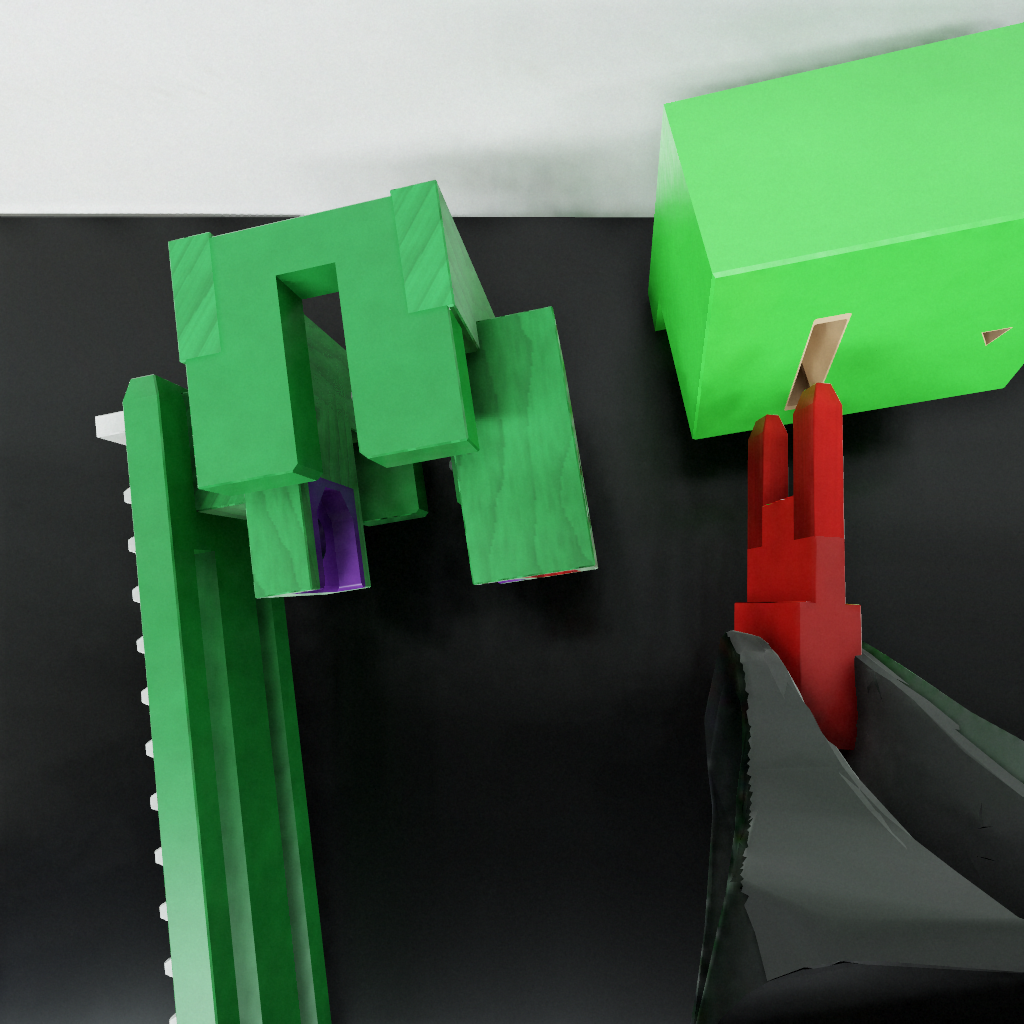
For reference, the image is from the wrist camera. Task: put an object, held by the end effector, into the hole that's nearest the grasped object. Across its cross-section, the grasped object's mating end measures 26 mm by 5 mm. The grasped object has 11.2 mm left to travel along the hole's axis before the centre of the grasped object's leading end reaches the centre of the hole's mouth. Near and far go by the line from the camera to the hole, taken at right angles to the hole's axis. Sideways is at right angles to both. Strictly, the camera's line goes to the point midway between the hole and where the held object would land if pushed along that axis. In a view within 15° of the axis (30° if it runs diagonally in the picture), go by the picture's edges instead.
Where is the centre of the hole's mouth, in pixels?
(814, 366)
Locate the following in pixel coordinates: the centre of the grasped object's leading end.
(790, 403)
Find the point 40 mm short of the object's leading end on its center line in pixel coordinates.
(791, 626)
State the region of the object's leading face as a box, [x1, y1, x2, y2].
[752, 380, 836, 422]
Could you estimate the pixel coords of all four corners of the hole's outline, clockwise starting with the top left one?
(814, 324), (848, 318), (814, 402), (786, 406)
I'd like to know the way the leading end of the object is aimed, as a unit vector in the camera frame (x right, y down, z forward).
[0.05, -0.99, 0.14]
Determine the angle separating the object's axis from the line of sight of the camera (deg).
73°
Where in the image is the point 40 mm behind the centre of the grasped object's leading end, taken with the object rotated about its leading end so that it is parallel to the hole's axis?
(858, 616)
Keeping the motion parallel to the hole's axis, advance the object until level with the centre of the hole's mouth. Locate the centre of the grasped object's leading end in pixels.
(774, 353)
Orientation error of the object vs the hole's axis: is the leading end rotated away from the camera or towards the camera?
Towards
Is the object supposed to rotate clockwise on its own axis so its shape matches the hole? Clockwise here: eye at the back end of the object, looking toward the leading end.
No
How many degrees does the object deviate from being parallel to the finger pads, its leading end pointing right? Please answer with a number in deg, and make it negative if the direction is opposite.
0
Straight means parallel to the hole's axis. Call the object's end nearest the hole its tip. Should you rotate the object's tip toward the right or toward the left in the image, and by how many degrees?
Toward the left, 16°
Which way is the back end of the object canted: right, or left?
It's canted left.
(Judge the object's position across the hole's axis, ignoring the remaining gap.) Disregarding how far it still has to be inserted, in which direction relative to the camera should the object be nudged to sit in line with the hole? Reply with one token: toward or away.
away
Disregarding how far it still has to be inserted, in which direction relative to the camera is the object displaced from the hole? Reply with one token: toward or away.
toward
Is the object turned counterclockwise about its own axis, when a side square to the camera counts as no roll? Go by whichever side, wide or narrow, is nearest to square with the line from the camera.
No
